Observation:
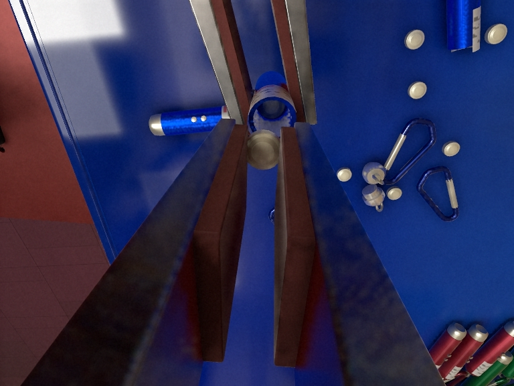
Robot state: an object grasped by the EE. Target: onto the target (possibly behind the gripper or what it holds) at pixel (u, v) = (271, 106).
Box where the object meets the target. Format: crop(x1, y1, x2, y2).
crop(200, 80, 330, 210)
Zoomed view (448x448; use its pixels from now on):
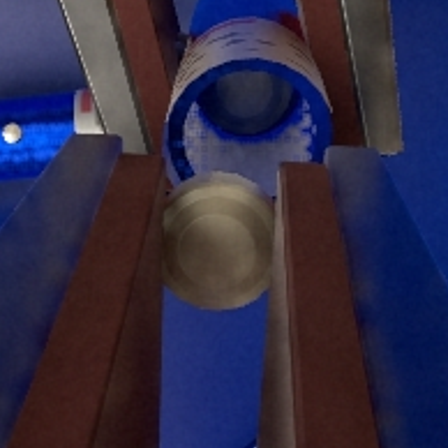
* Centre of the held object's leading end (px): (218, 234)
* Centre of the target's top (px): (244, 92)
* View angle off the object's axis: 18 deg
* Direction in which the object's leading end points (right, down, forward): [0.05, -0.44, 0.90]

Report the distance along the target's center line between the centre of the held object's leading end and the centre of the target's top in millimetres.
Hard to tell from nearly end-on: roughly 27 to 38 mm. A look from the side would help.
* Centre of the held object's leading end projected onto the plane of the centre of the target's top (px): (226, 113)

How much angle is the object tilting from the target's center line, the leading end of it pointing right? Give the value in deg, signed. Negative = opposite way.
0

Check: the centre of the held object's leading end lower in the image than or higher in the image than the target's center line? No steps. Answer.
Lower

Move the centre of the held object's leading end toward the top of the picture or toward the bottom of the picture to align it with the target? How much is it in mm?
2.0 mm up

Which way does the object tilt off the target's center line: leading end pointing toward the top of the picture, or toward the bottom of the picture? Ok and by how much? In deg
3 deg down
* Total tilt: 3 deg
